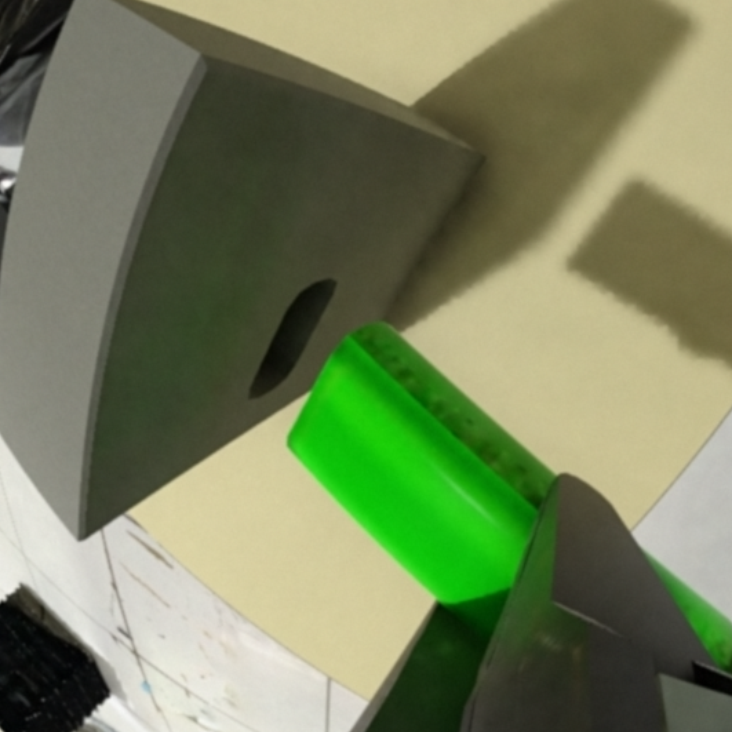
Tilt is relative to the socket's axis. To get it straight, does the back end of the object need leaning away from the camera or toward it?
Away from the camera
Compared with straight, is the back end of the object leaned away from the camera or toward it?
Toward the camera
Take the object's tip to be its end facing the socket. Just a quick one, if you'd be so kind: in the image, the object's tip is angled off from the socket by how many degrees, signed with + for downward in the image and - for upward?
-6°
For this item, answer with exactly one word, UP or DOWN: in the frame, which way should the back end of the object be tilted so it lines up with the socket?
UP
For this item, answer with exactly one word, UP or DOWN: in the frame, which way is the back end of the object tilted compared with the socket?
DOWN
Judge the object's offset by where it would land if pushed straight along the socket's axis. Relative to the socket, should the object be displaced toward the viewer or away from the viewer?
Away from the viewer
